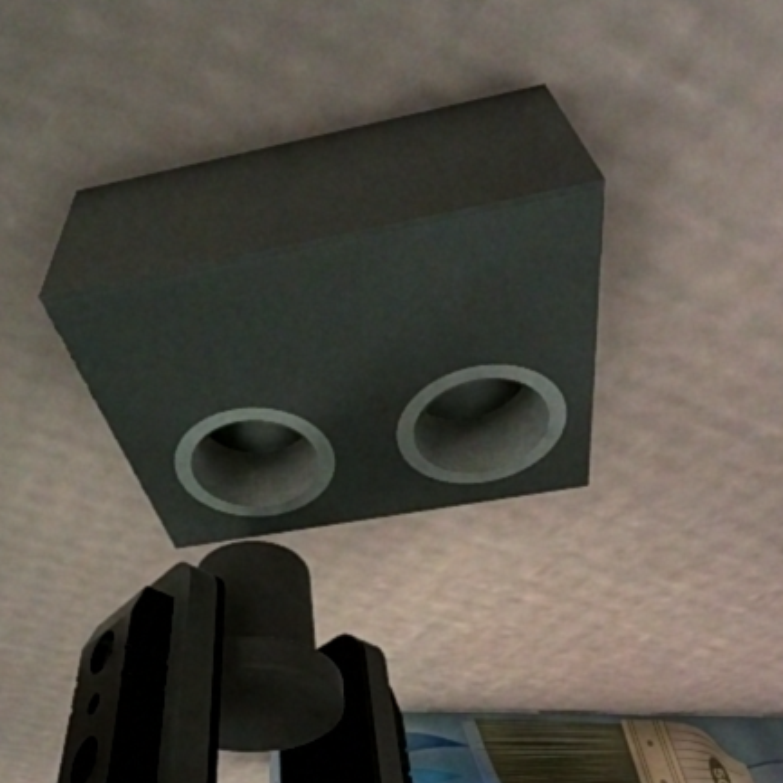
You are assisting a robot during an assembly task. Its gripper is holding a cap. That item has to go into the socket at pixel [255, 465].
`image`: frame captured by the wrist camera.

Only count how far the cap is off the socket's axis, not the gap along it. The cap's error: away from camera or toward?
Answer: Away from the camera.
